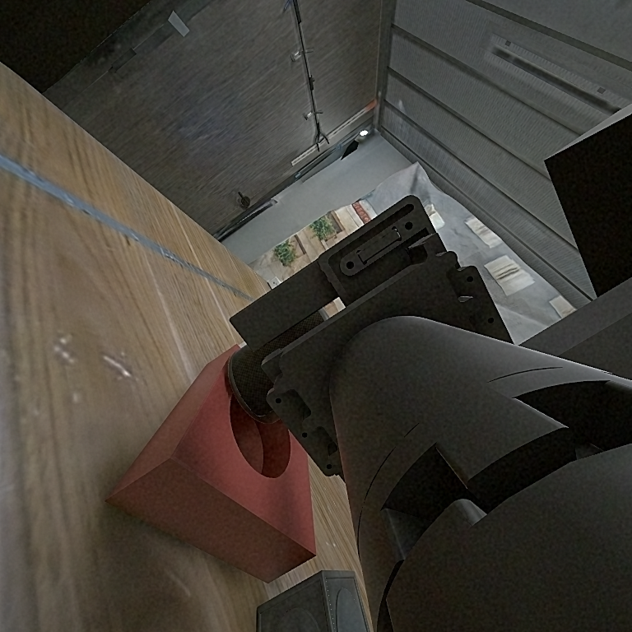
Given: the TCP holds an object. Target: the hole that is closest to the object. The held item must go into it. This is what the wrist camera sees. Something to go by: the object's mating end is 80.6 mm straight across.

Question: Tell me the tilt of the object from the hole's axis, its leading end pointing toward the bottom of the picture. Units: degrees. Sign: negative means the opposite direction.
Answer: -1
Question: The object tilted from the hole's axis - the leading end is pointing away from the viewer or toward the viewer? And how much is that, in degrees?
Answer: Toward, 1°
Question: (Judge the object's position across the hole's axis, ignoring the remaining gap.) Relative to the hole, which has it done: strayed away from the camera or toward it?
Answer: away
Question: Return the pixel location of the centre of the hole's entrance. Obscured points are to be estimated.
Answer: (263, 423)
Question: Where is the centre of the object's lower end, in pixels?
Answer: (255, 385)
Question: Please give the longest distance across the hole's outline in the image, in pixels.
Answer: 101 px
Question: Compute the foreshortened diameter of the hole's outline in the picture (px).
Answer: 54 px
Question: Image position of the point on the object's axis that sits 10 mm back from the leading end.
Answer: (263, 380)
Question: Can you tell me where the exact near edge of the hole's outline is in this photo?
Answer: (237, 447)
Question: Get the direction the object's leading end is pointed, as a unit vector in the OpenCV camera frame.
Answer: [-0.83, 0.55, 0.06]
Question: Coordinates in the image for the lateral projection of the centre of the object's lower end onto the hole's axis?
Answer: (266, 421)
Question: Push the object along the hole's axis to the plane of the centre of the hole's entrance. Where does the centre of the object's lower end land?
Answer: (252, 387)
